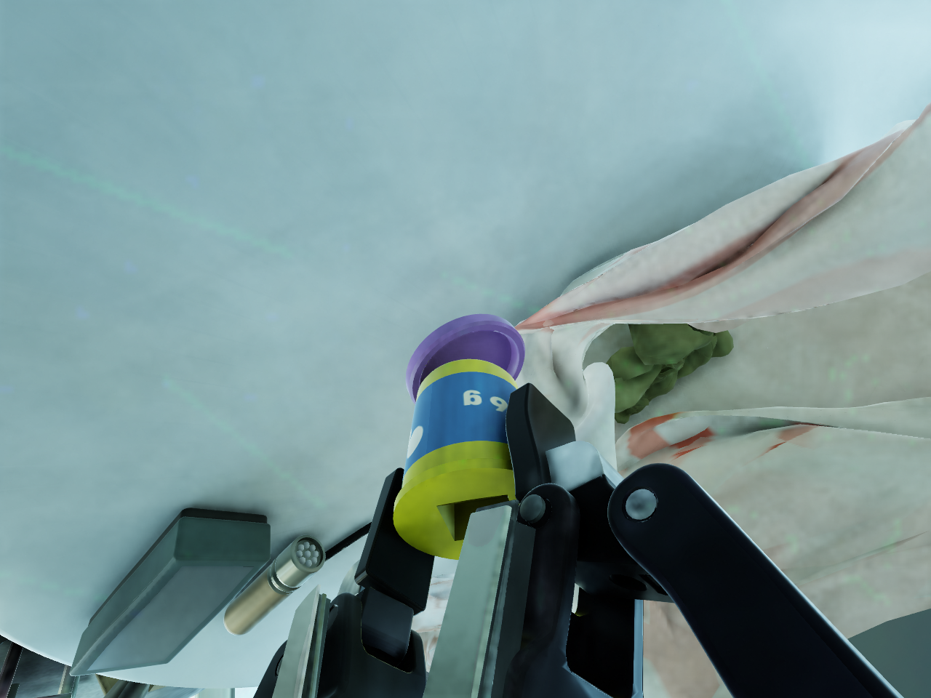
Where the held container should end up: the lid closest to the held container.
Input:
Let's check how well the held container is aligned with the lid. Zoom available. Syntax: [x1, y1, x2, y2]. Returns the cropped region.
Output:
[310, 270, 610, 570]
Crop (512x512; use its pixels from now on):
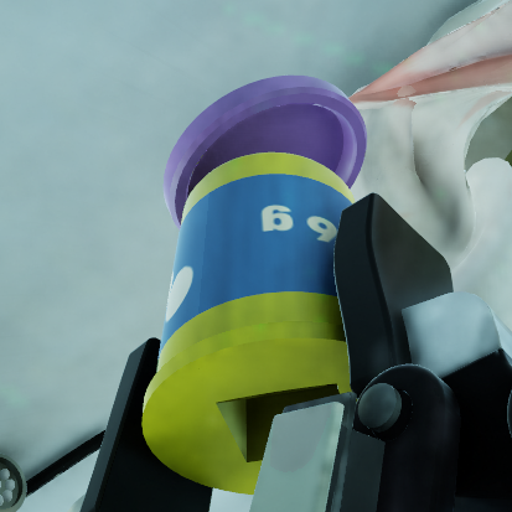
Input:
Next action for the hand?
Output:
Tilt the held container's back end 18° right and 11° away from the camera, pivoting on its leading end. Move the held container 5 mm right and 5 mm away from the camera. Then slide it straight in.
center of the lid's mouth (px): [274, 179]
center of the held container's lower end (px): [269, 217]
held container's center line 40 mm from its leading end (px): [277, 385]
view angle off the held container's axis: 45°
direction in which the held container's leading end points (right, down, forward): [-0.03, -0.61, 0.79]
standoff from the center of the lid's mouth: 13 mm
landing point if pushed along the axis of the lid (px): [247, 177]
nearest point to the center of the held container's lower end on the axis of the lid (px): [297, 218]
